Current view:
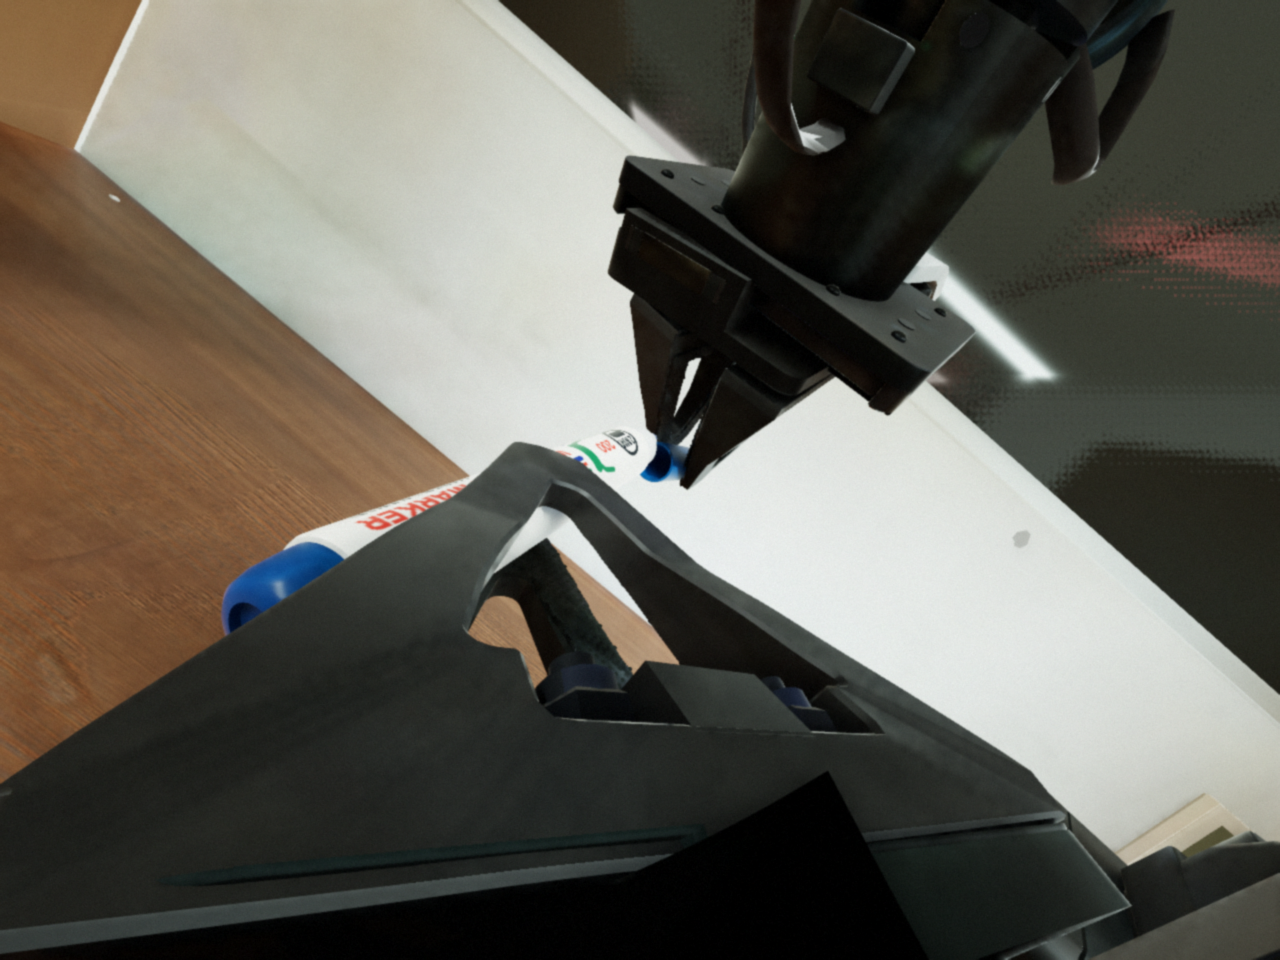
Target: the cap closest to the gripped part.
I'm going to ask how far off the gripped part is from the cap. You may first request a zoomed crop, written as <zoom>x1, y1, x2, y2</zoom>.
<zoom>590, 370, 710, 490</zoom>
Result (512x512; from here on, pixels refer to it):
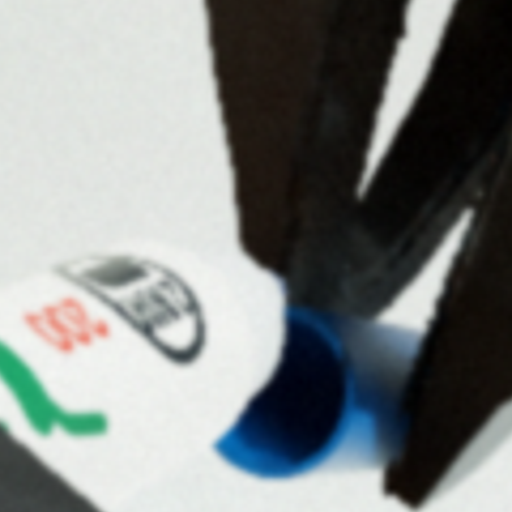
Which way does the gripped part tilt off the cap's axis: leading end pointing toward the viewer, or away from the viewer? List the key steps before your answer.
Leading end at (273, 288)
30 mm back along its center line: (137, 356)
If it were straight, that would be at (112, 262)
The difference has a component of 28.5 px toward the viewer
At about 13.34 px/mm, that's 28.5 / 13.34 = 2.1 mm
Its back end leans asin(2.1 / 30) = 4° that way, so its leading end points away from the viewer
Answer: Away
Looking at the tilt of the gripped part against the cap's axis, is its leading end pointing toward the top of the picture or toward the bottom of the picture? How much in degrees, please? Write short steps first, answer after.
Leading end at (273, 288)
30 mm back along its center line: (137, 356)
If it were straight, that would be at (112, 262)
The difference has a component of 91.7 px toward the bottom of the picture
At about 14.82 px/mm, that's 91.7 / 14.82 = 6.2 mm
Its back end leans asin(6.2 / 30) = 12° that way, so its leading end points toward the top of the picture
Answer: Up, 12°
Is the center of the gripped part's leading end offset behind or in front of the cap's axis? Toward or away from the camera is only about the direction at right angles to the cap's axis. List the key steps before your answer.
Leading end at (273, 288), cap at (273, 392)
Gap along the axis ≈ 12.9 mm
Pushed straight in, it lands at (327, 297)
Its miss has a component of 44.7 px toward the viewer
Scale that way ≈ 10.71 px/mm
Offset = 44.7 / 10.71 = 4.2 mm
Answer: In front
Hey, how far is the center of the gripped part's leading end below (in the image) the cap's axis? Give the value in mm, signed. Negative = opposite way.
-8.7
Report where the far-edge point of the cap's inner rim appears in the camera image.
(202, 384)
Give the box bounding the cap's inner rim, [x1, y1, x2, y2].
[203, 315, 345, 468]
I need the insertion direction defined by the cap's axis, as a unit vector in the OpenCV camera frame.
[0.39, -0.02, 0.92]
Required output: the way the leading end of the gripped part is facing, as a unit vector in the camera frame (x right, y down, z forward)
[0.34, -0.23, 0.91]
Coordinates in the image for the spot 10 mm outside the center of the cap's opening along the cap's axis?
(229, 390)
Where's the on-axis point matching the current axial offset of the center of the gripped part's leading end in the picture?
(216, 390)
